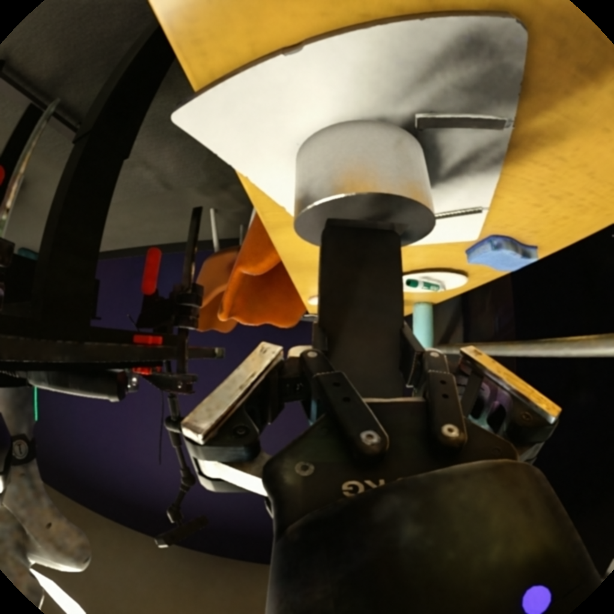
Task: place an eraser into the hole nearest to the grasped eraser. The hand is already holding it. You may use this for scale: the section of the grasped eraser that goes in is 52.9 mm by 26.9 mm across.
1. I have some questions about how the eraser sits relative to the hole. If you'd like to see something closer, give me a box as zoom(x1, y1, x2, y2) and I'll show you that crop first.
zoom(220, 120, 490, 390)
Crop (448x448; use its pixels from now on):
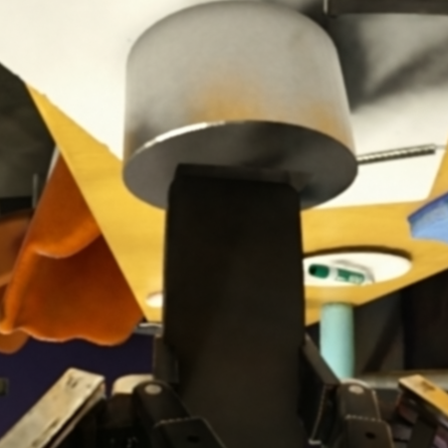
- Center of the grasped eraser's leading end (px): [229, 190]
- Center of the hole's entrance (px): [240, 182]
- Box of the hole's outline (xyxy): [169, 162, 317, 199]
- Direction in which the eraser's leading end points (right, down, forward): [0.04, -0.98, 0.17]
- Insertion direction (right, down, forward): [0.01, -0.99, 0.14]
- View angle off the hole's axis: 66°
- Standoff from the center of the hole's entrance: 2.1 mm
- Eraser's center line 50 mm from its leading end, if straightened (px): [233, 312]
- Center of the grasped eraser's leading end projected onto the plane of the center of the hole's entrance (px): [229, 186]
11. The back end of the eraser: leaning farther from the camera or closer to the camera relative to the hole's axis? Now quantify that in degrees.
Closer, 2°
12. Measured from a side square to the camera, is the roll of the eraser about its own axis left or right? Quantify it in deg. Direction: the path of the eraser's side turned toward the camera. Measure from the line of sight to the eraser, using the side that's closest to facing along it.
Right, 11°
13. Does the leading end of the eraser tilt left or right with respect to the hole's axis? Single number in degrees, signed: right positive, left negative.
1
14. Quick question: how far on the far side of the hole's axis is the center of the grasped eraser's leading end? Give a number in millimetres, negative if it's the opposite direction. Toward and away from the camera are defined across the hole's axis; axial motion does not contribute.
3.9
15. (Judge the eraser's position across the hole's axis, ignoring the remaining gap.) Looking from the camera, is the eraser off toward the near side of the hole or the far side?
Far side
